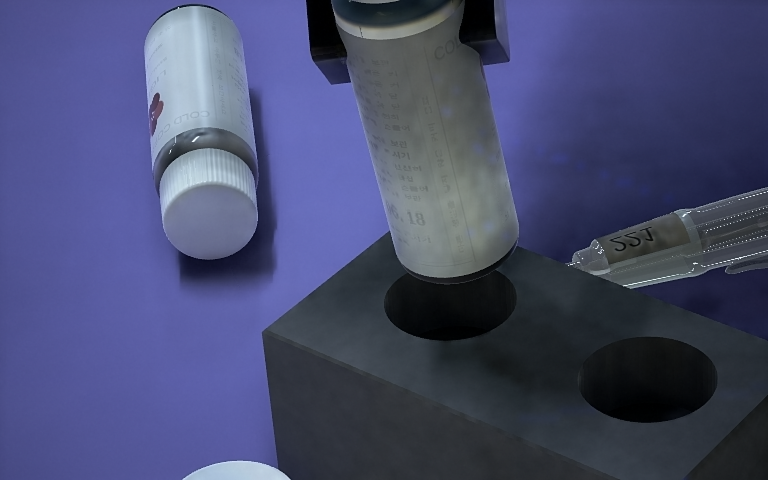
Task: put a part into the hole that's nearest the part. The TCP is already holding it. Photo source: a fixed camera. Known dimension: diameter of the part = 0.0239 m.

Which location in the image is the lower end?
(459, 248)
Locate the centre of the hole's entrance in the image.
(450, 300)
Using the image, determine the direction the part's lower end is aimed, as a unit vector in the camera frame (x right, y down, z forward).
[0.20, 0.77, 0.61]
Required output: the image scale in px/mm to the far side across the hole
3.1
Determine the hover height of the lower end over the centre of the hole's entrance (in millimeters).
13.3 mm
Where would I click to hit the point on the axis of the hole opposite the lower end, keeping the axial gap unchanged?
(446, 244)
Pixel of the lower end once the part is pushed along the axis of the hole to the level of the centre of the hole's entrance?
(463, 304)
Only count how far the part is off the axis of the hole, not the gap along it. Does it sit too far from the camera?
No.
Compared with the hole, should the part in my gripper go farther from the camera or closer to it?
It should go farther from the camera.
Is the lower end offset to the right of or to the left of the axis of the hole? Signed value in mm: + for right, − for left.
2.5
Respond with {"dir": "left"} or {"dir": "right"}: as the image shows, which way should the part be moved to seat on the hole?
{"dir": "left"}
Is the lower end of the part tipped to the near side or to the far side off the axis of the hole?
Far side
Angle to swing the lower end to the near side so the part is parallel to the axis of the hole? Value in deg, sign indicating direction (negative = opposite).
3
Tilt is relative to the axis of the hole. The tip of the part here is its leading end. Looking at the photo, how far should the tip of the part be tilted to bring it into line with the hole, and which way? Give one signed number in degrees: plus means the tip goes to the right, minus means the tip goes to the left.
-8°
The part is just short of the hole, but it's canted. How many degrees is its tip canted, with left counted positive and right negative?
-8°
